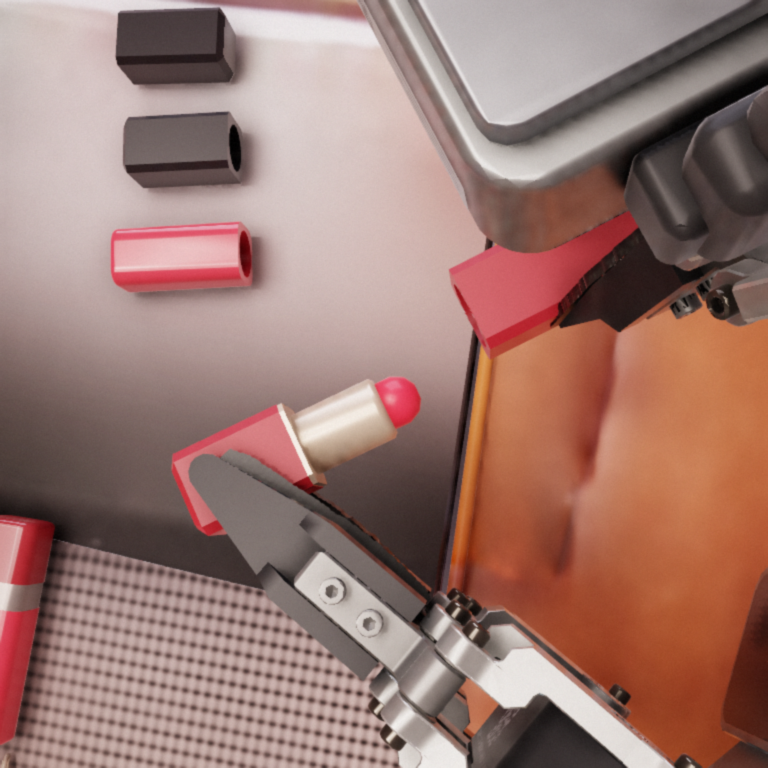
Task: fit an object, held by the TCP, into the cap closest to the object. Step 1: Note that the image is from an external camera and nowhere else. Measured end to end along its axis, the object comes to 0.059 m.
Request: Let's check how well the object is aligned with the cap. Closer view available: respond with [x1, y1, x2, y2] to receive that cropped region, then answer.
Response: [160, 170, 540, 550]
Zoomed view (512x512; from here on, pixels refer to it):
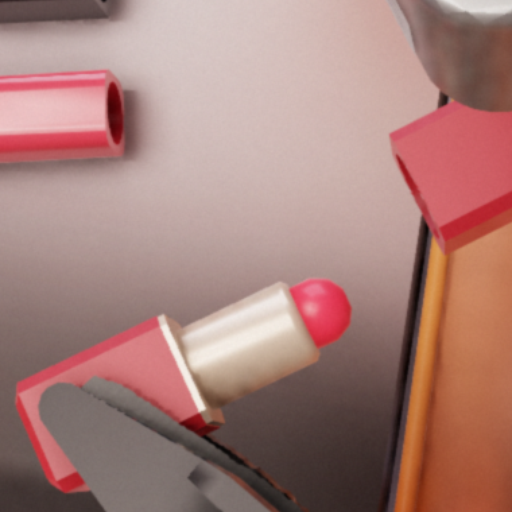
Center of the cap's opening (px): (417, 196)
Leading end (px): (346, 297)
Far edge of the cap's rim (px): (415, 199)
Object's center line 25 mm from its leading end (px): (218, 359)
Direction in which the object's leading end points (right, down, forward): [0.90, -0.43, -0.01]
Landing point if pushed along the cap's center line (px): (443, 249)
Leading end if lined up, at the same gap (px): (320, 245)

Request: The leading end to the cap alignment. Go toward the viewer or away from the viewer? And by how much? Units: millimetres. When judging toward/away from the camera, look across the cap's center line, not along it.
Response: Can't tell exactly from this view: somewhere between 14.0 mm toward and 0.0 mm. A closer look or another angle would help.

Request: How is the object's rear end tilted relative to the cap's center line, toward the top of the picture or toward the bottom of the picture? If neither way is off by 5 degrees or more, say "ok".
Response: ok
